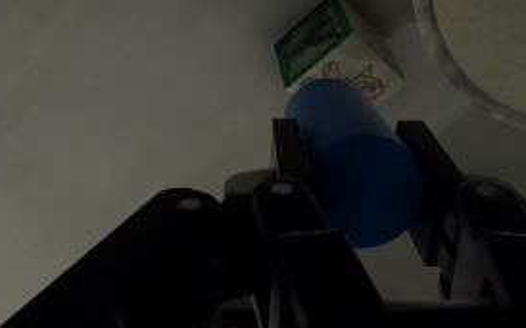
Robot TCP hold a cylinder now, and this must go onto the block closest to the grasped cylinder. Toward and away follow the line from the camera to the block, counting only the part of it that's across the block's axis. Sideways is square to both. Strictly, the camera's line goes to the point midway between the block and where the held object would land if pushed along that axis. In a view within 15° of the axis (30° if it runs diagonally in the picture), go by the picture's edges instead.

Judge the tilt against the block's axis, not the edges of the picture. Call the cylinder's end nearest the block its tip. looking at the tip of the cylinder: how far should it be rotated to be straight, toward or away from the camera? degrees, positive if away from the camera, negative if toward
-21°
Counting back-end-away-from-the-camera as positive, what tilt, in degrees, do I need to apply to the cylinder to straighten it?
21 degrees
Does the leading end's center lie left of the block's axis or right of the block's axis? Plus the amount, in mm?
9.9 mm left
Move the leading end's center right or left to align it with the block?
right
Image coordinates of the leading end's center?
[327, 121]
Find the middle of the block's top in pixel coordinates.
[347, 86]
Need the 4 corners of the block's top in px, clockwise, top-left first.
[284, 89], [354, 30], [409, 83], [341, 135]
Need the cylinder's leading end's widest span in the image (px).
91
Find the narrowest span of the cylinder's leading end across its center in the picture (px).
85
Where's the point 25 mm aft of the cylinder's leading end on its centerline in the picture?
[339, 146]
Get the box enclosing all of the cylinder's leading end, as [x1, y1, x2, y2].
[282, 77, 372, 163]
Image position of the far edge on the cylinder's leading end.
[343, 160]
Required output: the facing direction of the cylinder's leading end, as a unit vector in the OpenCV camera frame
[0.02, -0.32, 0.95]
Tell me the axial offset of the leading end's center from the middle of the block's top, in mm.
14.6
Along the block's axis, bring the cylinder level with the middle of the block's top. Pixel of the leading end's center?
[319, 95]
